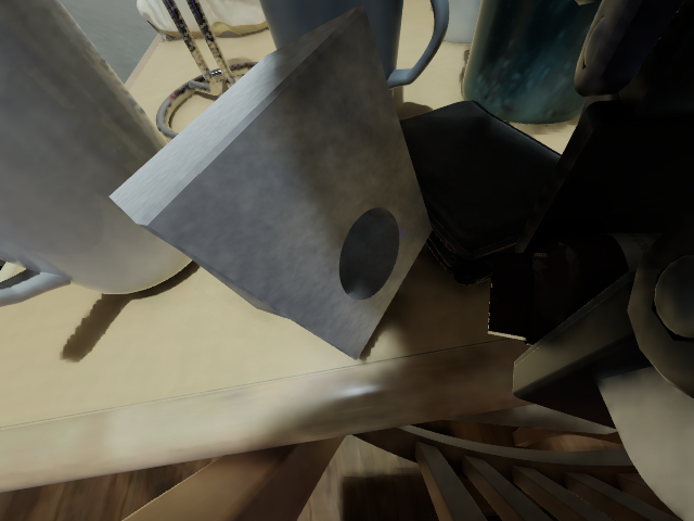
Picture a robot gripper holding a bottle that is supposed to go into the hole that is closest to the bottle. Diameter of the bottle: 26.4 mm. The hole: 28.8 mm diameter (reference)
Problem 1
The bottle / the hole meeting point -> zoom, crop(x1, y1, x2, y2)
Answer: crop(250, 60, 680, 490)
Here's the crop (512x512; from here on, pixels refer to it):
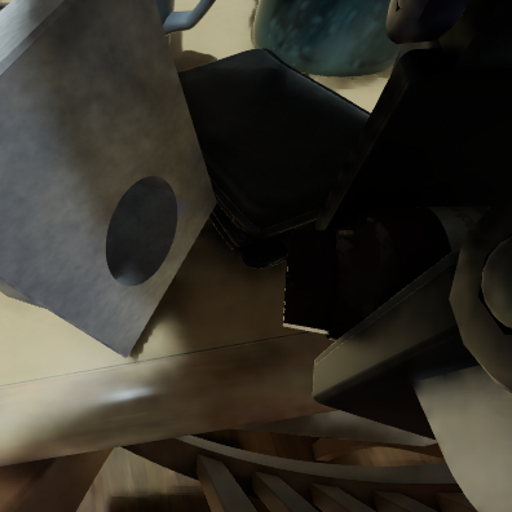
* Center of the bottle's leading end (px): (285, 278)
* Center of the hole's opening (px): (146, 233)
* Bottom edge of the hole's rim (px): (128, 286)
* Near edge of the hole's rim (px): (109, 221)
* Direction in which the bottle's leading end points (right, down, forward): [-0.87, -0.05, 0.50]
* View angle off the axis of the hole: 55.1°
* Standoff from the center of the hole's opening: 32.7 mm
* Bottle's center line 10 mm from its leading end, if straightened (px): (352, 299)

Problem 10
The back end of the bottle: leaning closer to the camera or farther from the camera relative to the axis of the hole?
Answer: Farther
